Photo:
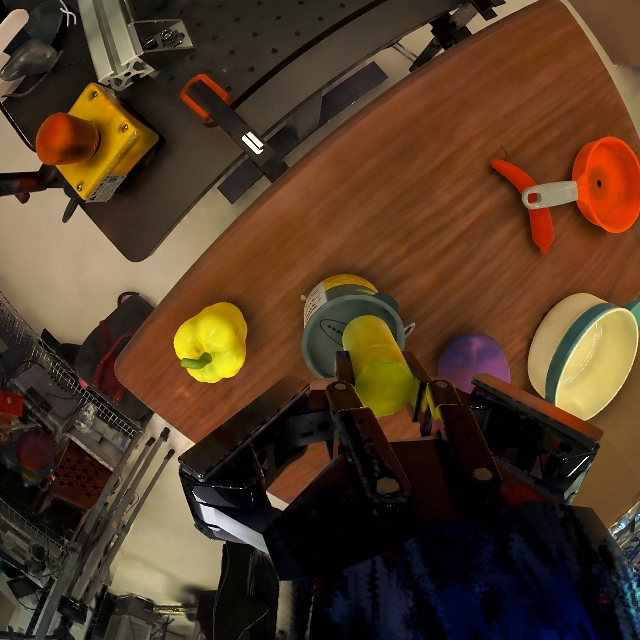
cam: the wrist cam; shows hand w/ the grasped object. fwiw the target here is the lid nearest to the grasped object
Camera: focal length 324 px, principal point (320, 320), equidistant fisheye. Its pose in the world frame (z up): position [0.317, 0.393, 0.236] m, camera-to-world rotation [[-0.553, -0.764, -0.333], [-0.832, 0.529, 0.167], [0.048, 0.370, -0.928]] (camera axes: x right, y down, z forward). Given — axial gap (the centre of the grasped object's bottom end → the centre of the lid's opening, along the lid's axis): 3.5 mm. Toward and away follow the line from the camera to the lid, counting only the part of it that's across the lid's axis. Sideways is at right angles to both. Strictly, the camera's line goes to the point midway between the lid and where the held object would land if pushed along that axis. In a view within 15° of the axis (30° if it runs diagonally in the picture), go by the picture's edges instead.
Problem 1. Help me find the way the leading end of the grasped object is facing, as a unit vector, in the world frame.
[-0.04, -0.03, -1.00]
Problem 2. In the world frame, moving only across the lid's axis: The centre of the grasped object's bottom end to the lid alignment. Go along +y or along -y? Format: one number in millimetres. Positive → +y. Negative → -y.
9.0
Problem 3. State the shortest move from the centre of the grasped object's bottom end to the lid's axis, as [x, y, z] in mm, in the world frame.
[-1.9, 9.0, 0.0]
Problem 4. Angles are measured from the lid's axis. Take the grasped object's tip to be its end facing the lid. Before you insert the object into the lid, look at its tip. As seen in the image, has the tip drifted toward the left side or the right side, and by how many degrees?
The right side, 2 degrees
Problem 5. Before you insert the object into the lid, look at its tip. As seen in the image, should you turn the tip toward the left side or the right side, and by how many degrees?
The left side, 2 degrees
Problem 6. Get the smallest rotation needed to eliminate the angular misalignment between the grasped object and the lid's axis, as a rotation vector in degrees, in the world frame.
[2, -2, 0]
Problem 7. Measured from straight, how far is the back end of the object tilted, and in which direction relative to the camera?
2°, toward the camera
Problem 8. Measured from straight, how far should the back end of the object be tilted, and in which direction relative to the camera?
2°, away from the camera
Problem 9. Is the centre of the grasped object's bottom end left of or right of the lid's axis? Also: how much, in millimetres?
right, 8.4 mm
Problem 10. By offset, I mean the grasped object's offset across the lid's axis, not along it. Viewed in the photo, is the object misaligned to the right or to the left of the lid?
Right
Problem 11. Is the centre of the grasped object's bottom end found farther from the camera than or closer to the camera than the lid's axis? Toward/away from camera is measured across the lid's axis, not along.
closer
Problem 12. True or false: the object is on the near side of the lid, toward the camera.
True
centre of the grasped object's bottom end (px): (366, 337)
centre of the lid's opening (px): (354, 345)
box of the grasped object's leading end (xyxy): [342, 314, 390, 359]
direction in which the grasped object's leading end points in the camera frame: [0.00, -0.36, 0.93]
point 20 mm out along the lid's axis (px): (359, 360)
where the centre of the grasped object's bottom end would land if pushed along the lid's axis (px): (365, 335)
